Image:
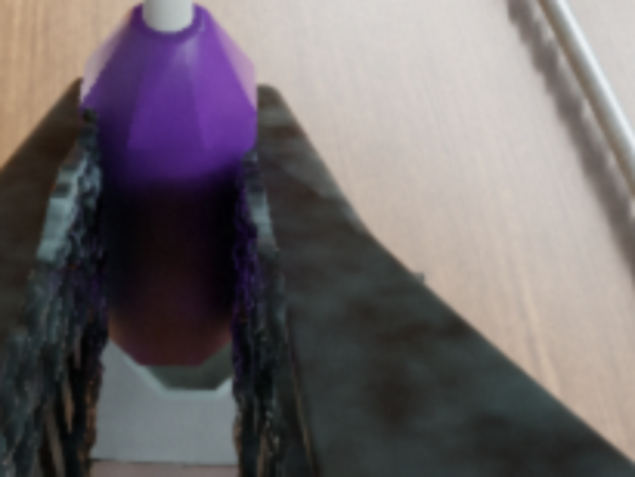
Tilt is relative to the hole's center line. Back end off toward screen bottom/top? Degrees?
Toward screen top, 15°
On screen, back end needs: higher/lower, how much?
Lower, 15°
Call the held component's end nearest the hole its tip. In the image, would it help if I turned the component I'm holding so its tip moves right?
No
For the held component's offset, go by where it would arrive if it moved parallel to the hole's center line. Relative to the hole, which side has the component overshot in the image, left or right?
Left
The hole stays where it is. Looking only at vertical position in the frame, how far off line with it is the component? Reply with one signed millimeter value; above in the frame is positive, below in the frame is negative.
-6.6 mm
